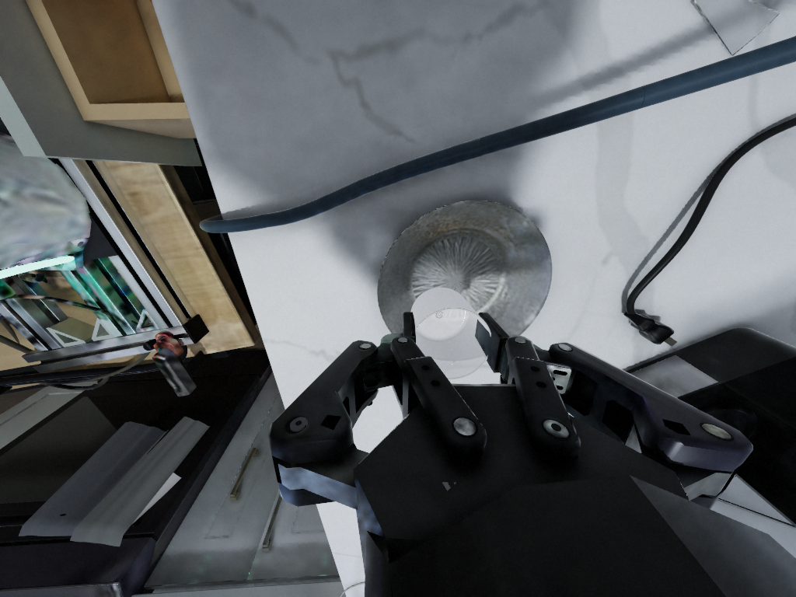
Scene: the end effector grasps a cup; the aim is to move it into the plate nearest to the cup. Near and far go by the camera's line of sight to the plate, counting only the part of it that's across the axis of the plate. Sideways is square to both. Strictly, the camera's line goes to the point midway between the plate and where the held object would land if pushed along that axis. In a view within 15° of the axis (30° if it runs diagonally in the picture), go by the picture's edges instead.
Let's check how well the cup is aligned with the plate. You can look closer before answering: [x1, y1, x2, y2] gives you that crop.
[210, 90, 640, 520]
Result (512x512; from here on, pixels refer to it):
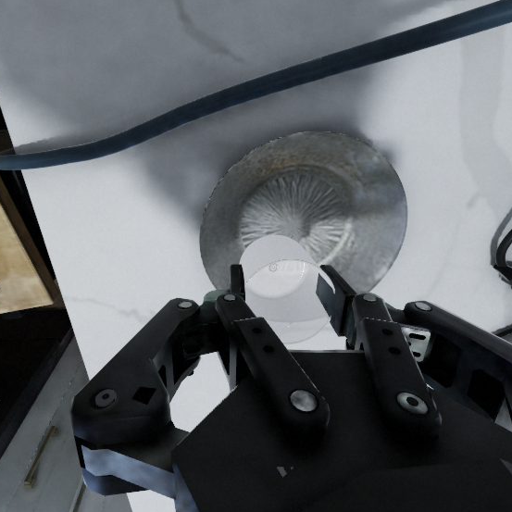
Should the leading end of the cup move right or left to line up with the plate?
right
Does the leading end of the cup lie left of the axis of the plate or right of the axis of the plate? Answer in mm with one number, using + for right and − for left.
-23.9
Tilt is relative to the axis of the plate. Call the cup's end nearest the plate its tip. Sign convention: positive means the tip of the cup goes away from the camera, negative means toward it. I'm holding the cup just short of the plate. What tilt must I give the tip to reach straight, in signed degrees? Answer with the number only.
-8
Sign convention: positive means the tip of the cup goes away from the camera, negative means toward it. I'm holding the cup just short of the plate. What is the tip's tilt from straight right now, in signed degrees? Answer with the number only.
8
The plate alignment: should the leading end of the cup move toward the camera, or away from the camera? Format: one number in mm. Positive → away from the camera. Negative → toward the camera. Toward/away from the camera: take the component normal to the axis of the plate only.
-4.3
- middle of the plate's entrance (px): [302, 241]
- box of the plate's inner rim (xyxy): [201, 133, 405, 321]
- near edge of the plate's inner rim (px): [259, 148]
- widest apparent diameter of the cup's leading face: 68 px
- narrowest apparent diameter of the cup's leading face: 62 px
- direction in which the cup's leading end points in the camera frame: [0.01, -0.31, 0.95]
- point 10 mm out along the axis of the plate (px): [307, 248]
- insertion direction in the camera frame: [-0.04, -0.44, 0.90]
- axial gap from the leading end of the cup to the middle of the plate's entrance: 5.1 mm
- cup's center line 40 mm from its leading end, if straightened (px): [287, 305]
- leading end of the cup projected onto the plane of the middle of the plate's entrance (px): [271, 263]
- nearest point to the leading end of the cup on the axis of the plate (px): [304, 245]
